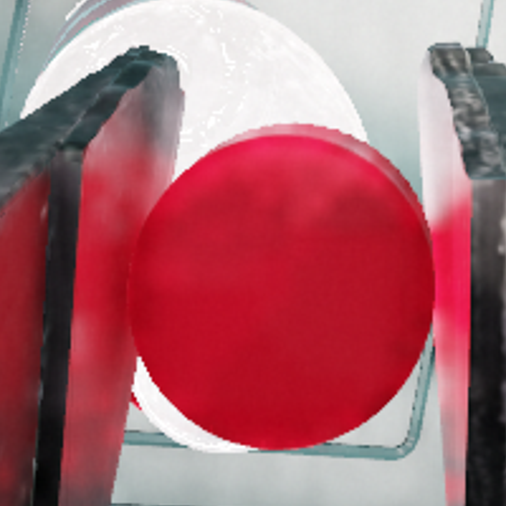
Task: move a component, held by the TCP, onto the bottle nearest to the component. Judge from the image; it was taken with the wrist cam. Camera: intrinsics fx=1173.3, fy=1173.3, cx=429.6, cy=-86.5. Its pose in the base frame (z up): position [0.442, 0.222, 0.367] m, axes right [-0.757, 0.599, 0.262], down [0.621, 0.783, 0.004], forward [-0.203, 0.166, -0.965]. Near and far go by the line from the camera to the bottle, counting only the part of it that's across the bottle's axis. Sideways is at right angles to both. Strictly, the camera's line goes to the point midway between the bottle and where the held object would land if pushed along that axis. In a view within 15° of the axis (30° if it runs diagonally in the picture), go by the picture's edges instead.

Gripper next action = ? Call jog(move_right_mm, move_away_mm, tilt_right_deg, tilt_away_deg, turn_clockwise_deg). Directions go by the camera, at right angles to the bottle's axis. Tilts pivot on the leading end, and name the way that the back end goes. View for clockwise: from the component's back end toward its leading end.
jog(-8.7, 7.9, 11, 10, 0)
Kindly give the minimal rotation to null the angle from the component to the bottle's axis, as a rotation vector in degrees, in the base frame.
[-13, -7, 0]
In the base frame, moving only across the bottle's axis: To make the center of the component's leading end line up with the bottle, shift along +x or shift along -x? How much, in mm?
10.7 mm +x
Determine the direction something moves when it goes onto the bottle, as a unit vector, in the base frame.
[0.00, 0.00, -1.00]
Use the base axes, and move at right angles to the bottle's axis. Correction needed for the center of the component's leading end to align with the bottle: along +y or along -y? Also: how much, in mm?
4.9 mm +y
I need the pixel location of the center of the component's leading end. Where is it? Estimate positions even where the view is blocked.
[292, 266]
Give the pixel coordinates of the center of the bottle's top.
[238, 346]
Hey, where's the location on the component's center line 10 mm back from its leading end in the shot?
[283, 285]
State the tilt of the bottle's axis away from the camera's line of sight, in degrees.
21
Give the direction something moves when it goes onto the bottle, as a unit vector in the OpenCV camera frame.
[-0.26, 0.00, 0.97]
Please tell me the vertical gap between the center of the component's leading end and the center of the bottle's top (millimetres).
5.7
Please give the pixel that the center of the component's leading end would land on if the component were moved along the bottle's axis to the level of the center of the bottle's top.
[285, 251]
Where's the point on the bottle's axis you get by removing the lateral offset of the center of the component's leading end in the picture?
[243, 365]
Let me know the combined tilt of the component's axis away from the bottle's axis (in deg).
15
